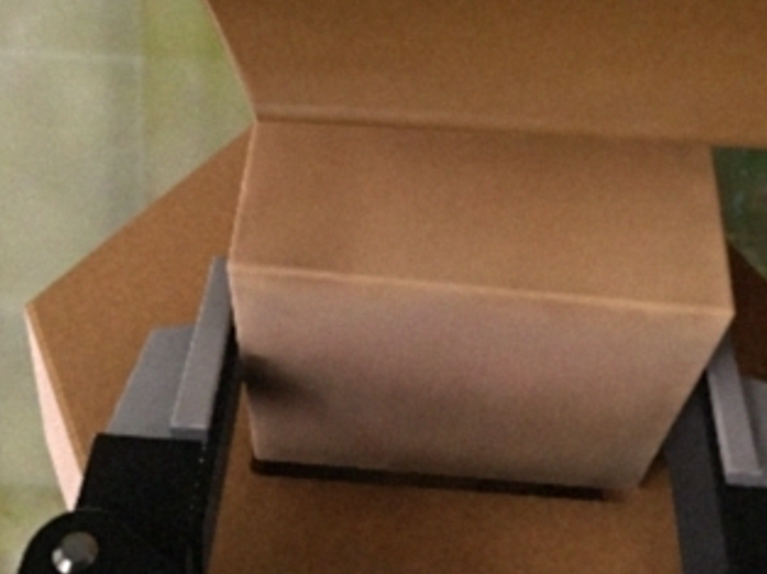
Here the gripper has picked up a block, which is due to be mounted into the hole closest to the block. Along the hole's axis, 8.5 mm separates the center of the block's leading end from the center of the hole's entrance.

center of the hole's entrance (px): (448,332)
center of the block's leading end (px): (454,298)
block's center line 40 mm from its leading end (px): (481,166)
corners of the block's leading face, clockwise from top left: (302,137), (614,162), (636,492), (252,469)
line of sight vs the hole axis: 41 degrees
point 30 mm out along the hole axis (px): (468,202)
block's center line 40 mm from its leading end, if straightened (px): (482,109)
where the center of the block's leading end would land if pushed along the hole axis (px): (448,332)

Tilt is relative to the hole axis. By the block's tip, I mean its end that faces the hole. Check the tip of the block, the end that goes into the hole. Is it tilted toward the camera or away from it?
Away from it

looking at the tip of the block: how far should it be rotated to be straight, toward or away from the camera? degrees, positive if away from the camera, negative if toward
-15°

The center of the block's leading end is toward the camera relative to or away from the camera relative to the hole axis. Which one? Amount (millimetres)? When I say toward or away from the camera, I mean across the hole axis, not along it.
toward, 0.1 mm

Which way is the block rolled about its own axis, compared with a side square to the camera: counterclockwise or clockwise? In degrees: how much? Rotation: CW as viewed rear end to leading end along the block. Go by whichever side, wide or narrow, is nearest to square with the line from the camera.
counterclockwise, 9 degrees
